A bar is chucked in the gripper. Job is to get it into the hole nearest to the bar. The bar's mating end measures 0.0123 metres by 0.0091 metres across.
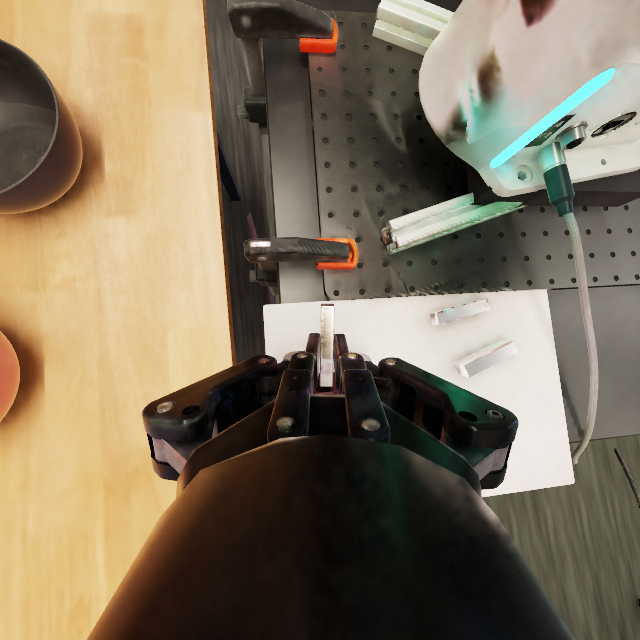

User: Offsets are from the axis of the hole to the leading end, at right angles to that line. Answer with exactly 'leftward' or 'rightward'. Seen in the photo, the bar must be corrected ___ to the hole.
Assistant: leftward
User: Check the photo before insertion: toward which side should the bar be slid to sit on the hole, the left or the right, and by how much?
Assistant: The left, 1.6 mm
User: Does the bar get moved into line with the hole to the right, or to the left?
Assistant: left
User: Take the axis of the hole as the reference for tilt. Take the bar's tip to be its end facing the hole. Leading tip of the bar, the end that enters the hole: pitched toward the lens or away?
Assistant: Toward the lens
